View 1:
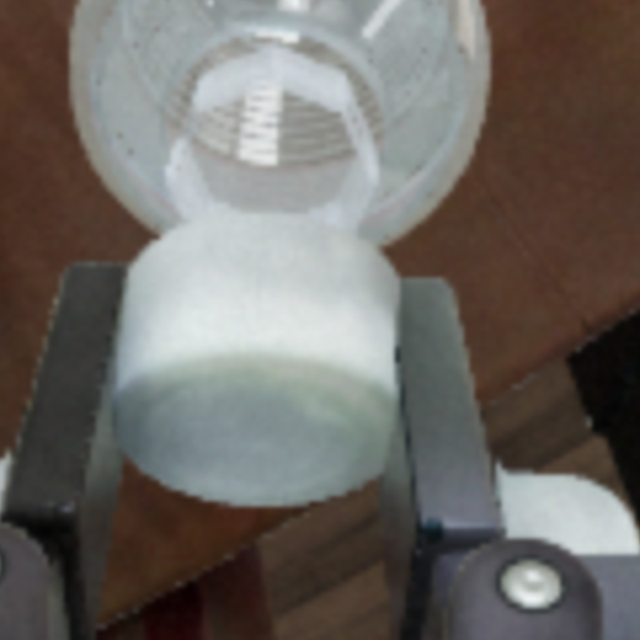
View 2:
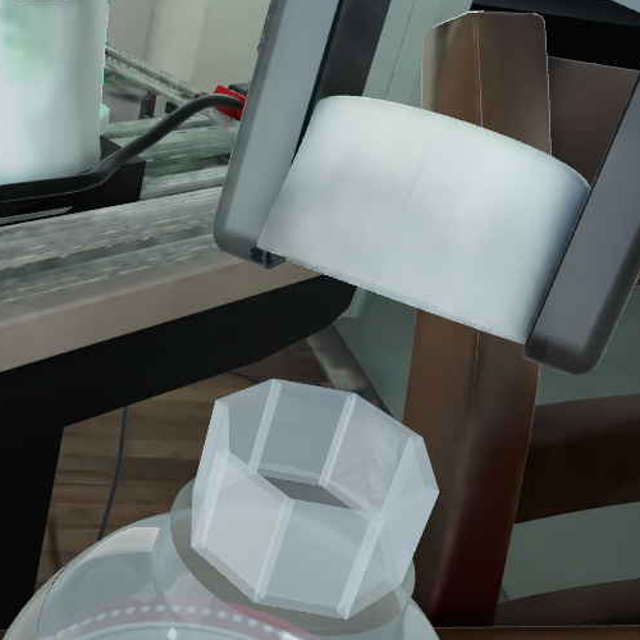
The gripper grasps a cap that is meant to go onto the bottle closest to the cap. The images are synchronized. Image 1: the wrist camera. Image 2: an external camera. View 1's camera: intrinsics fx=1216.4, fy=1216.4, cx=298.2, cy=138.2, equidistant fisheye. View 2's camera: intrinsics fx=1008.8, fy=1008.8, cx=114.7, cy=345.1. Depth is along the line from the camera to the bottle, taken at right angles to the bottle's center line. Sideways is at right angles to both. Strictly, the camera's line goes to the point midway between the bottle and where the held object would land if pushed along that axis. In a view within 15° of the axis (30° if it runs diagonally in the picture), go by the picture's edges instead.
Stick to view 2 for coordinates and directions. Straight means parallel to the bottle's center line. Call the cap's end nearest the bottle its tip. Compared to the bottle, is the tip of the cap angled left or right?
Left.

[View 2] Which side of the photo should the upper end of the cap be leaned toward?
The left.

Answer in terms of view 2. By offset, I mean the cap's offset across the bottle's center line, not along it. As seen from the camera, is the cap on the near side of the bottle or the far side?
far

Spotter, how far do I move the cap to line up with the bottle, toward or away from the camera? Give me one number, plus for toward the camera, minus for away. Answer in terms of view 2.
+9.3 mm

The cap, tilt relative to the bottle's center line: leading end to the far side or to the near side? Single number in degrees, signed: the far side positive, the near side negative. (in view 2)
-25

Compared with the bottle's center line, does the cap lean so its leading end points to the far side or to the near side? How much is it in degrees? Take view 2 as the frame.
25 deg to the near side
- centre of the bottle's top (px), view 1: [270, 177]
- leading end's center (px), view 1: [263, 306]
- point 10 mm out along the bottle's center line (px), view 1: [268, 209]
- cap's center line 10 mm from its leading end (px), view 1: [260, 383]
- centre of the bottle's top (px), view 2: [324, 444]
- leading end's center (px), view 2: [389, 295]
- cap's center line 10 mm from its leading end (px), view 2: [425, 205]
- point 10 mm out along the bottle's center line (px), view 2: [350, 364]
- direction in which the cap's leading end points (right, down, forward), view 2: [-0.34, 0.93, 0.12]
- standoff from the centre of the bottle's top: 1.42 cm
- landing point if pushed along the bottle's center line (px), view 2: [352, 405]
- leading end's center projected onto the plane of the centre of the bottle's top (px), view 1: [267, 253]
